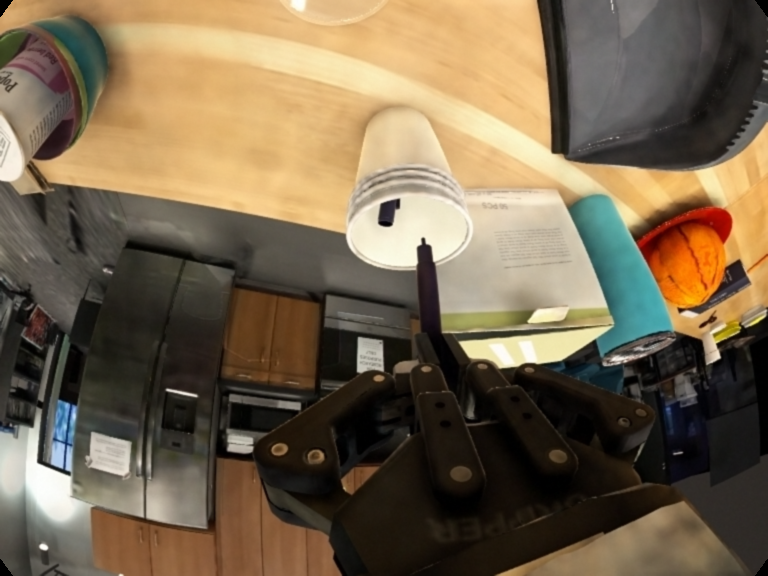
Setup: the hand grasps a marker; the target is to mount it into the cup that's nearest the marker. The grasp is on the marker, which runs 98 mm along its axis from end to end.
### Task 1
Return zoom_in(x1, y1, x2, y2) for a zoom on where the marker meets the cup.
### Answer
zoom_in(320, 90, 550, 320)
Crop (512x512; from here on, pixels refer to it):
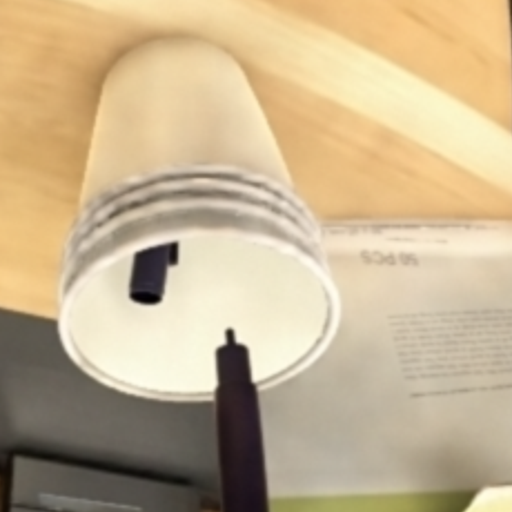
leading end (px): (229, 328)
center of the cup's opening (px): (200, 330)
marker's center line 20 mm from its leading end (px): (235, 393)
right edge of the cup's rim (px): (331, 317)
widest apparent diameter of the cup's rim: 261 px
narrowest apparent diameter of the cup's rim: 159 px
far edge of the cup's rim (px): (209, 398)
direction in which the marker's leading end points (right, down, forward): [-0.02, -0.91, 0.41]
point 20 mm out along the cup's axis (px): (206, 391)
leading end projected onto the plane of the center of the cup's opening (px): (228, 318)
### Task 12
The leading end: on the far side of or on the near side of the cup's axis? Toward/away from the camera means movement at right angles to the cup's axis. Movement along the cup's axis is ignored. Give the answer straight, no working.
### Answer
near side
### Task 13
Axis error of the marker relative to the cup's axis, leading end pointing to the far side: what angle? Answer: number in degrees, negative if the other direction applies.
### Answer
-4
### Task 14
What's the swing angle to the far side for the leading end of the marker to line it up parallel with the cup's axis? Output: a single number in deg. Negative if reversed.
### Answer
4
